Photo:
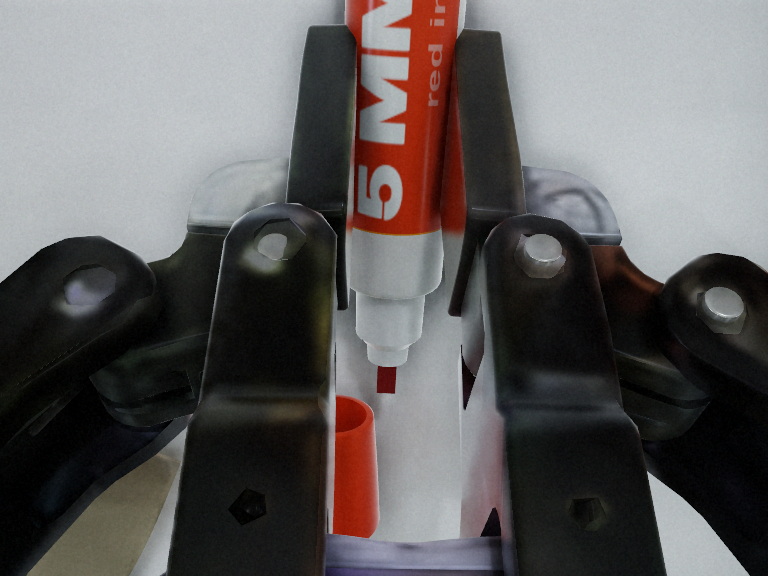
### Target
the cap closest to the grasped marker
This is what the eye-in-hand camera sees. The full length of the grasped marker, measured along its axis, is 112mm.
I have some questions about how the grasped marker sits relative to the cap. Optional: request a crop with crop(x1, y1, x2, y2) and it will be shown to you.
crop(280, 240, 540, 500)
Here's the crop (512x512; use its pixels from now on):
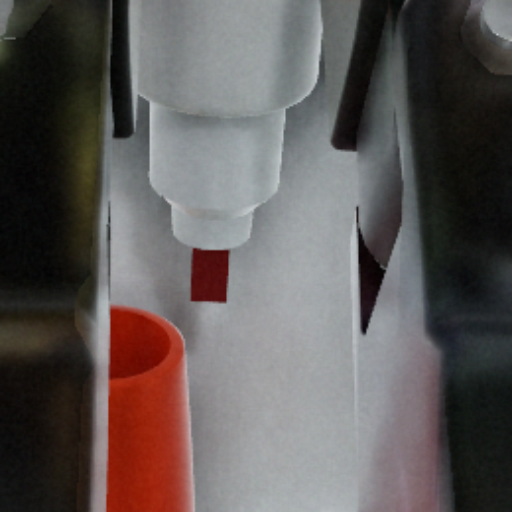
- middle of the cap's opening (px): (104, 343)
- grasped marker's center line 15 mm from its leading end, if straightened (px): (215, 138)
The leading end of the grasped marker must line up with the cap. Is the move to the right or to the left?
left
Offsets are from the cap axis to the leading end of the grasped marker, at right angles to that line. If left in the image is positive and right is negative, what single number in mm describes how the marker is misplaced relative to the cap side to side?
-9 mm
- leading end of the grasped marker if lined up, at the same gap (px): (105, 276)
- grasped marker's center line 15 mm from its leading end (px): (216, 139)
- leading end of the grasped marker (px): (208, 293)
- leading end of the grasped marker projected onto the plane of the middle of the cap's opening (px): (205, 360)
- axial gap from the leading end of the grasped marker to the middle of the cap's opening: 7 mm
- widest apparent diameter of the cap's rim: 131 px
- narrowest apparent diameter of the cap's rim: 69 px
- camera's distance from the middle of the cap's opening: 13.9 cm
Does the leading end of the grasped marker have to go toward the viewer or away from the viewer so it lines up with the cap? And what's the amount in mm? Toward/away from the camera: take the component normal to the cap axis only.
away, 3 mm
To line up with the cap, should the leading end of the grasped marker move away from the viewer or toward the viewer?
away
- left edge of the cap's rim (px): (39, 341)
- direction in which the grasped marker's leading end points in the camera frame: [-0.04, 0.92, 0.39]
